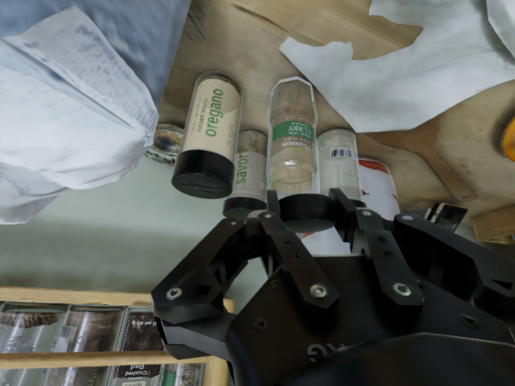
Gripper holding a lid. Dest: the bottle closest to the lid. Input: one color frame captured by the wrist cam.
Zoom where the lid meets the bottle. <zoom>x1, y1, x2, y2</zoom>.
<zoom>270, 120, 390, 240</zoom>
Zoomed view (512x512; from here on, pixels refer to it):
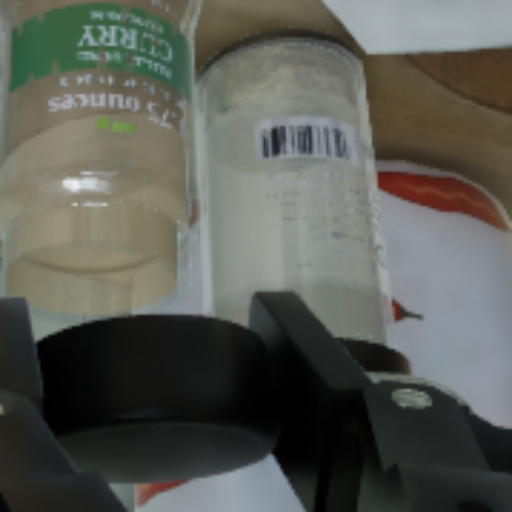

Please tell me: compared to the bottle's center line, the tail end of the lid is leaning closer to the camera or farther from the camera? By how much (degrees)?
farther, 0.8°

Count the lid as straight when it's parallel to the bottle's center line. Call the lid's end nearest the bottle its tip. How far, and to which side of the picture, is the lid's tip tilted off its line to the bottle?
3.8° to the left

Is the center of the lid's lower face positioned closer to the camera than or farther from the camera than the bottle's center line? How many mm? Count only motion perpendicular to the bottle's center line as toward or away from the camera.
closer, 11.8 mm

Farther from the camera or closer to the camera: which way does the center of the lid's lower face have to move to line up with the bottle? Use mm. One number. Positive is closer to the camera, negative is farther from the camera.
-11.8
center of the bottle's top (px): (89, 290)
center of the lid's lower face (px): (140, 359)
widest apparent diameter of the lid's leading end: 247 px
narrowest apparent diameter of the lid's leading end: 84 px
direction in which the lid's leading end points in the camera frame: [0.00, -0.92, 0.40]
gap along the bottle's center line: 18.5 mm
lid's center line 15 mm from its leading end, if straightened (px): (141, 445)
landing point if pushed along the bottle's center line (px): (138, 261)
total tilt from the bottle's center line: 3.9°
